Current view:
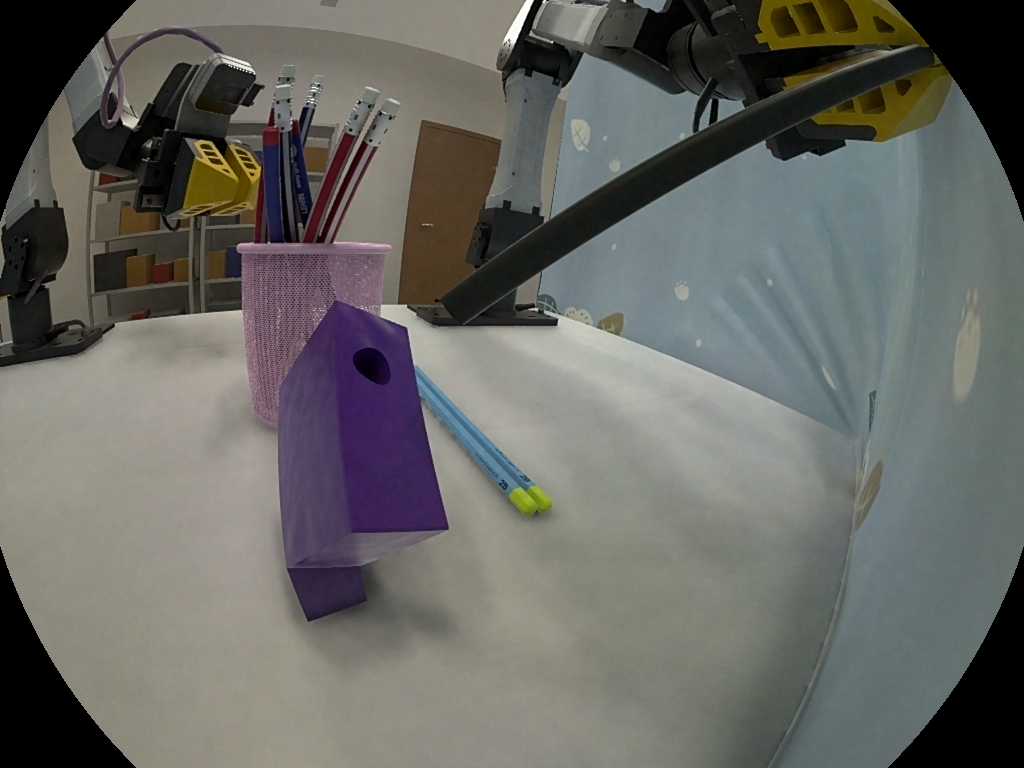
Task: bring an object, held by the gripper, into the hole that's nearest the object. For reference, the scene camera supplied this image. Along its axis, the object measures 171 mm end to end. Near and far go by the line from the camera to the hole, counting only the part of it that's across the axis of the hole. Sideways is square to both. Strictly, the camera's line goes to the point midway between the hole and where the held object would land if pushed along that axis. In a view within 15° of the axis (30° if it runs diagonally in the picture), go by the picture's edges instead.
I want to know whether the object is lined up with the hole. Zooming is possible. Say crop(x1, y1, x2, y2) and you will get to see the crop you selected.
crop(330, 190, 620, 480)
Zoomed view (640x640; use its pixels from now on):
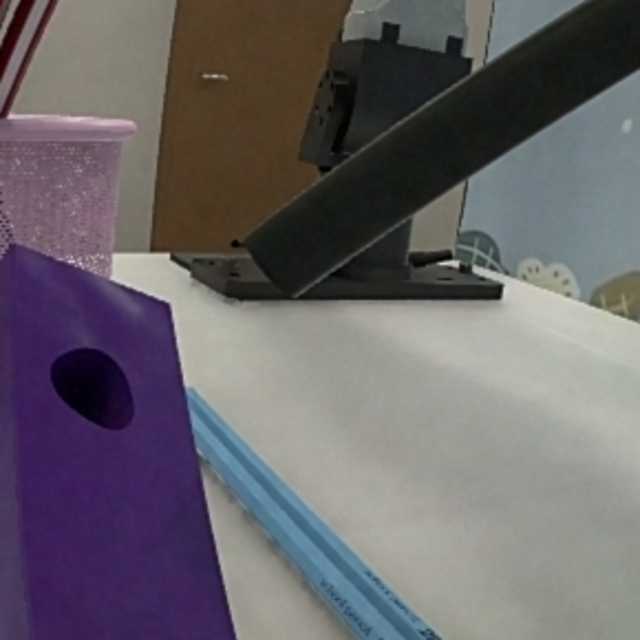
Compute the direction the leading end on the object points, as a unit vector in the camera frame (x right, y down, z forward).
[-0.81, 0.48, 0.34]
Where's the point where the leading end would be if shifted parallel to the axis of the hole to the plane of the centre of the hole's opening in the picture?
(134, 397)
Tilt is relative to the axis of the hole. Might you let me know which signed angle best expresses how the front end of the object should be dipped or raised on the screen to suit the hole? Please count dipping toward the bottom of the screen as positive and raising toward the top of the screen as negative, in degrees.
+6.3°
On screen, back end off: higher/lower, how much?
Lower, 6.3°
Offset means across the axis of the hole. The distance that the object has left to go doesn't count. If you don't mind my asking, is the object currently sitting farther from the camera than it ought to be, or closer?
farther
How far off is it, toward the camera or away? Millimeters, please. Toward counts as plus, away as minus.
-3.1 mm
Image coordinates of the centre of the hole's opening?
(95, 386)
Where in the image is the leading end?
(272, 262)
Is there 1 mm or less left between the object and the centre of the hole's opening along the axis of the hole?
No
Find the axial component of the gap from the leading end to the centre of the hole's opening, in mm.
22.2 mm
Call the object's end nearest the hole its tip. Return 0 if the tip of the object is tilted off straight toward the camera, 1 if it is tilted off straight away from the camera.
0
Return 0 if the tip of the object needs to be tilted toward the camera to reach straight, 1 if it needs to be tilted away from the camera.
1
